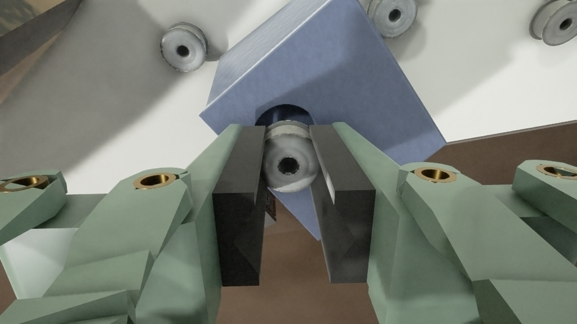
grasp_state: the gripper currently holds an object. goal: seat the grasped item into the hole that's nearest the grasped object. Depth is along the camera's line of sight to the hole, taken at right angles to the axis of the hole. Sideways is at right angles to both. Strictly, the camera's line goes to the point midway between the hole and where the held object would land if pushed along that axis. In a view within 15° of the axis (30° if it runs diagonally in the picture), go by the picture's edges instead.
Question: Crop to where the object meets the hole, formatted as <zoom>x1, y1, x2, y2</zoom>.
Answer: <zoom>210, 70, 330, 190</zoom>
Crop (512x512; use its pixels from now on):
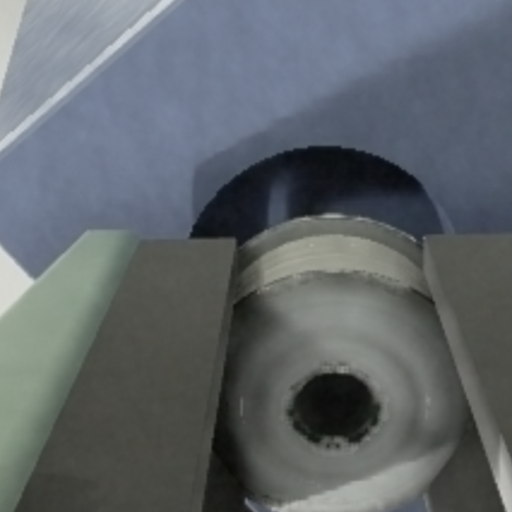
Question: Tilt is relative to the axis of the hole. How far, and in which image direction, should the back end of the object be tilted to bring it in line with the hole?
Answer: 9° to the right
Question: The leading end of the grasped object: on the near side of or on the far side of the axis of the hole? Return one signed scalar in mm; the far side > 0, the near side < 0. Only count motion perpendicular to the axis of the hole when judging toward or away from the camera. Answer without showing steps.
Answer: 1.7
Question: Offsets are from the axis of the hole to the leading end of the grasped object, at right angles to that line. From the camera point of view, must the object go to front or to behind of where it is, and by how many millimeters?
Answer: To front, 1.7 mm
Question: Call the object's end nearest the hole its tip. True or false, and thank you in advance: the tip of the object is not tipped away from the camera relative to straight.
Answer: True
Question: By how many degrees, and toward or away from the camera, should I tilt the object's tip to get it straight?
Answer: 8 degrees, away from the camera.
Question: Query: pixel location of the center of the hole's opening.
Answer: (323, 290)
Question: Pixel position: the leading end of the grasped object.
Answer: (331, 334)
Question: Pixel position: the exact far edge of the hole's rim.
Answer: (374, 412)
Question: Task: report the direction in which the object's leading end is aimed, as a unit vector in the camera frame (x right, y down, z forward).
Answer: [-0.02, -0.51, 0.86]
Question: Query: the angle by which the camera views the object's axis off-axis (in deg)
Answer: 28
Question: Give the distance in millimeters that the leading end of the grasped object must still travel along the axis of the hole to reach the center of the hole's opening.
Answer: 7.1 mm
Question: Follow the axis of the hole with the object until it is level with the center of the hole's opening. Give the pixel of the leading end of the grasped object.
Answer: (322, 311)
